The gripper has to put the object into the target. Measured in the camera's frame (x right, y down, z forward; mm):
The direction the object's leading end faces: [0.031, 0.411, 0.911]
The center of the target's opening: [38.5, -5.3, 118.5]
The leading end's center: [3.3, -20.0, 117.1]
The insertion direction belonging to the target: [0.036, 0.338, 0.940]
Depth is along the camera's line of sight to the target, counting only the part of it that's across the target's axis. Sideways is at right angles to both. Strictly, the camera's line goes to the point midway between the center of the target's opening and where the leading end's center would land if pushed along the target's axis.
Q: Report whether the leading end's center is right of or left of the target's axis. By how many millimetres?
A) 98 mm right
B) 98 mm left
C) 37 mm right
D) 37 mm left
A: D
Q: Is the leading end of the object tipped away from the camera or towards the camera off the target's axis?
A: towards
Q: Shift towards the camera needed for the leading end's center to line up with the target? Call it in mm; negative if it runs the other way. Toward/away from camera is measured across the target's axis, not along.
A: +2
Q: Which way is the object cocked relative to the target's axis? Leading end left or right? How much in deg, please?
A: 1° right
